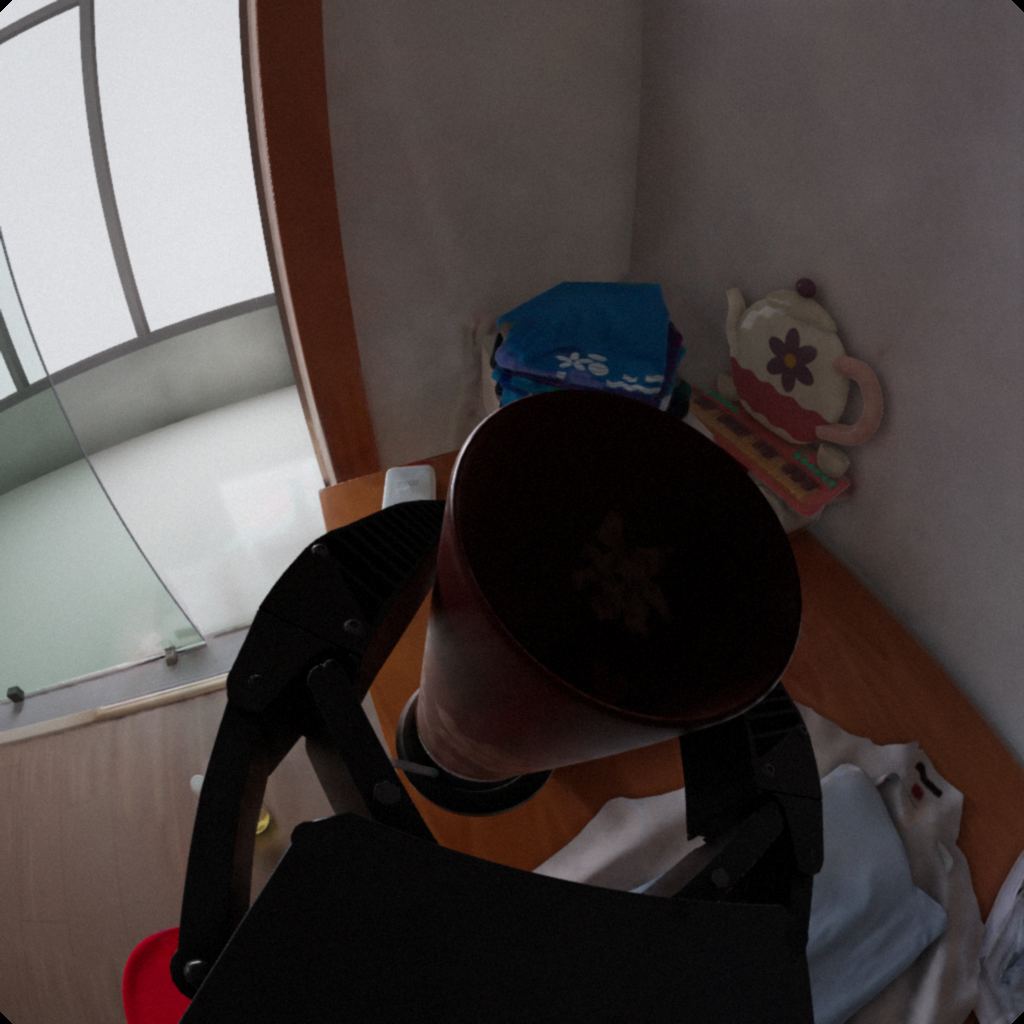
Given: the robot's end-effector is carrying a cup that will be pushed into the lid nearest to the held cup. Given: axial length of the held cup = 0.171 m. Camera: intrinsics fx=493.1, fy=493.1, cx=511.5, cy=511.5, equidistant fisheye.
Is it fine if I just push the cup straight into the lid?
No. Swing the cup's rear end 13° to the left and 13° further from the camera, pivoting on its leading end. Shift the cup 3 mm to the left and 3 mm further from the camera. Then slide it straight in.
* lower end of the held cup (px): [480, 719]
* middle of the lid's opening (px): [476, 729]
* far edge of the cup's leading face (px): [473, 660]
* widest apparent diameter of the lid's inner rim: 131 px
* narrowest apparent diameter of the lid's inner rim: 116 px
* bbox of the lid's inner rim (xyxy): [411, 673, 542, 791]
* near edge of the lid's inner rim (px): [487, 791]
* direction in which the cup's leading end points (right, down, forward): [-0.26, 0.59, 0.77]
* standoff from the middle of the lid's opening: 21 mm
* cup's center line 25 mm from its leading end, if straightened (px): [476, 697]
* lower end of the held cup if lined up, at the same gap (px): [473, 714]
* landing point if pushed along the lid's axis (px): [482, 734]
